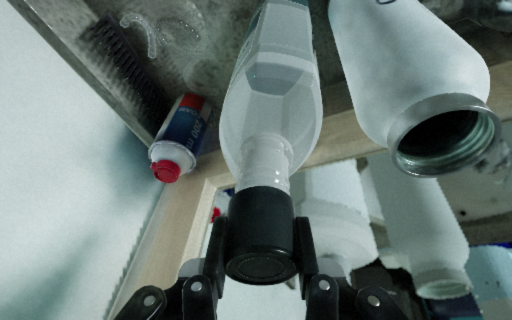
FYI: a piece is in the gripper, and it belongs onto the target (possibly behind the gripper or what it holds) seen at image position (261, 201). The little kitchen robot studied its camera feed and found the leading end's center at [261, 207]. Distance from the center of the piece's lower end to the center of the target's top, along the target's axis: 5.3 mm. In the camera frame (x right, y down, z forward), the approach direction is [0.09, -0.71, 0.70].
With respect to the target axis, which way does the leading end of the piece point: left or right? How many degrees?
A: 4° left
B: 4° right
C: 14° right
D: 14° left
A

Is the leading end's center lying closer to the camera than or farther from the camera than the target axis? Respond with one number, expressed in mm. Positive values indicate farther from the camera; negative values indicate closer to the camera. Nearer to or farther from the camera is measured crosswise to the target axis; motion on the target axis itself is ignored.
-1

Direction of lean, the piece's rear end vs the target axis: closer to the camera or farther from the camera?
Closer

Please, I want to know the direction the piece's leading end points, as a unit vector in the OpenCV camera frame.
[0.02, -0.67, 0.74]

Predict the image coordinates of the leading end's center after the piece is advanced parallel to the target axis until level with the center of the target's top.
[261, 200]

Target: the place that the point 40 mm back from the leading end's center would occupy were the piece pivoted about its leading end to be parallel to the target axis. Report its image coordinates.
[255, 270]

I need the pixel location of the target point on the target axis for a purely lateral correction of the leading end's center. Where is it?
[260, 207]
